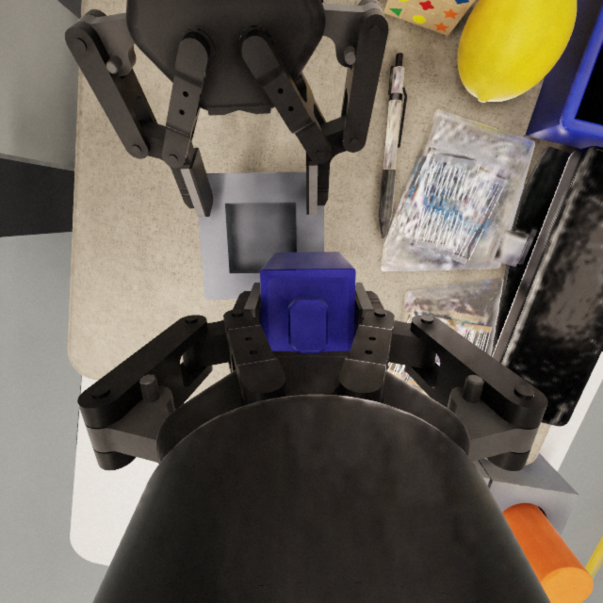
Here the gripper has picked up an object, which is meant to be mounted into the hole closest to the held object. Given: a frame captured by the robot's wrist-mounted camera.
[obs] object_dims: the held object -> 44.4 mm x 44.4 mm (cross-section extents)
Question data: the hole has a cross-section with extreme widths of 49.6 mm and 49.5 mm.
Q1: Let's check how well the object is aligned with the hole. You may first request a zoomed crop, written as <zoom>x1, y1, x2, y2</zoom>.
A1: <zoom>160, 160, 470, 470</zoom>
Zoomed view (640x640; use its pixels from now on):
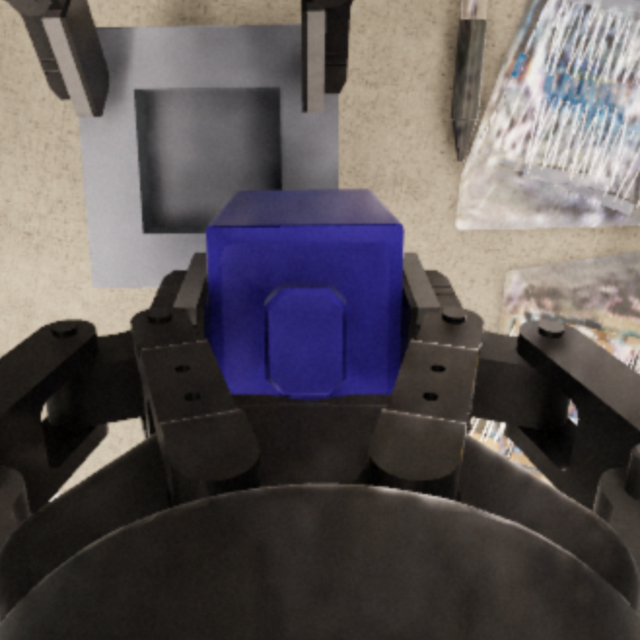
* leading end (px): (304, 256)
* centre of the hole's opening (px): (209, 162)
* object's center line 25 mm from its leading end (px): (304, 272)
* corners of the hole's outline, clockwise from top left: (133, 88), (280, 85), (283, 233), (142, 234)
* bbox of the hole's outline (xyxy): [133, 85, 283, 234]
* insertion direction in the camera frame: [0.03, -0.25, 0.97]
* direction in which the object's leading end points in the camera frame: [0.01, -0.24, 0.97]
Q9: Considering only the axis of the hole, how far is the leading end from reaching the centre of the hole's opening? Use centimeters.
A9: Can't tell exactly from nearly end-on: about 0.00 to 2.40 cm. A side view would help.
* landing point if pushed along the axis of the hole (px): (304, 248)
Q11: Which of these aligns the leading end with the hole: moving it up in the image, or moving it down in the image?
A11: up
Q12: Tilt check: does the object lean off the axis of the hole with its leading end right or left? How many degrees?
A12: 0.9 deg left
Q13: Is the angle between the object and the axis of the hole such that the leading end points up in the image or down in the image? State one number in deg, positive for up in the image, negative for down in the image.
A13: -0.4
